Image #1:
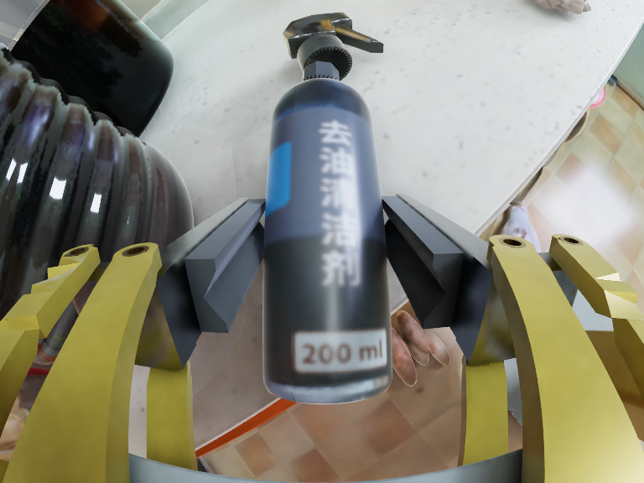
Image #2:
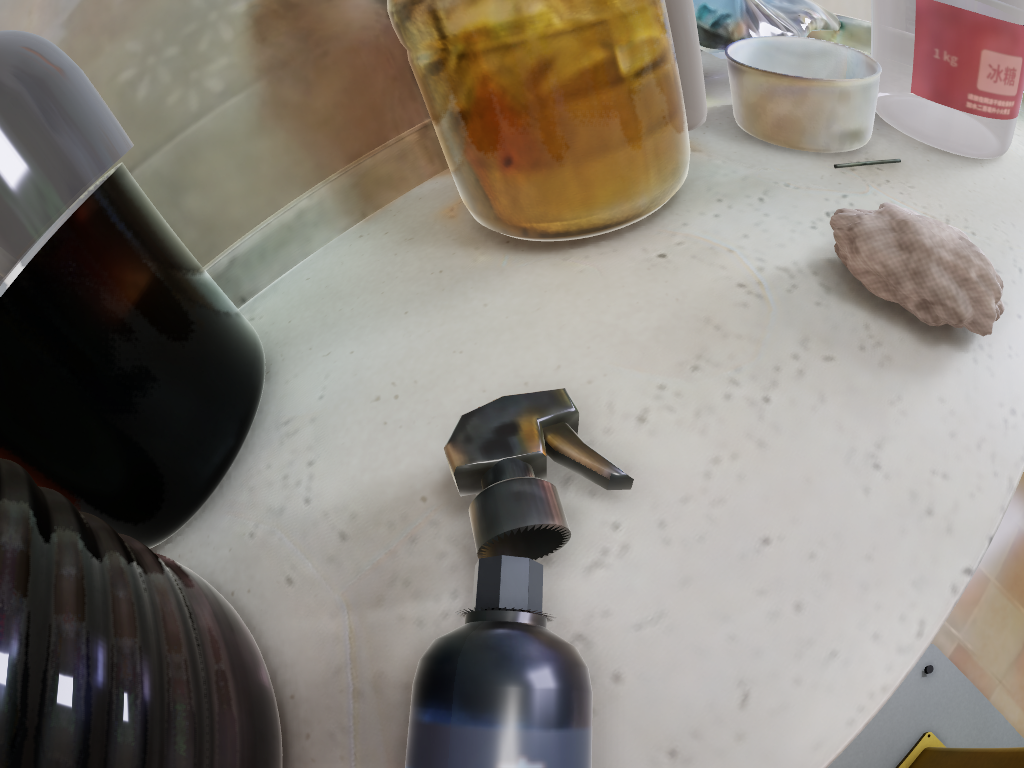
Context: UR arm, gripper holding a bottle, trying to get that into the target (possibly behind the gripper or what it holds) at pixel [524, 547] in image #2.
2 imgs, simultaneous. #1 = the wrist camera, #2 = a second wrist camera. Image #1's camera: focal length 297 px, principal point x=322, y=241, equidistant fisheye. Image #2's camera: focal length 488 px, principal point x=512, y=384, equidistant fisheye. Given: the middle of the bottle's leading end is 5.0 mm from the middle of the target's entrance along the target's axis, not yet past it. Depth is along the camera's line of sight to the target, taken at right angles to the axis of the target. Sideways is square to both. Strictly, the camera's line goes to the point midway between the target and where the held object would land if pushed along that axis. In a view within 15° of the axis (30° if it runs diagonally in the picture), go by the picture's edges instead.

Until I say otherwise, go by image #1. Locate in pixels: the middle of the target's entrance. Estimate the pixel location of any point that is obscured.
x=328, y=67
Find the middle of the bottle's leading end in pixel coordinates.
x=320, y=74
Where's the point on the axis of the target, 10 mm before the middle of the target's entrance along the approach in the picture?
x=333, y=76
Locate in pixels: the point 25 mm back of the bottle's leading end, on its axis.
x=321, y=105
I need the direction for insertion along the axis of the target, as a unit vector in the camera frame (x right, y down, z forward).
[-0.27, -0.90, 0.33]
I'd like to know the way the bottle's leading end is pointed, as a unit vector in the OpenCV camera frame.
[-0.02, -0.96, 0.28]
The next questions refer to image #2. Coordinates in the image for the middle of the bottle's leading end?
x=508, y=565
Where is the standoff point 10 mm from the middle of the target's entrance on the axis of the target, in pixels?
x=532, y=576
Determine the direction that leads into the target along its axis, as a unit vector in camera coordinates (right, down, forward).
[-0.21, -0.72, 0.66]
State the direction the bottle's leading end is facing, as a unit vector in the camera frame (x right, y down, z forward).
[0.04, -0.78, 0.62]
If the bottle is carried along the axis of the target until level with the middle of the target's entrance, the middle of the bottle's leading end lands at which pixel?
x=505, y=551
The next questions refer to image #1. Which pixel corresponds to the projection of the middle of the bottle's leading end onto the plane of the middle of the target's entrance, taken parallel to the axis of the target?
x=318, y=69
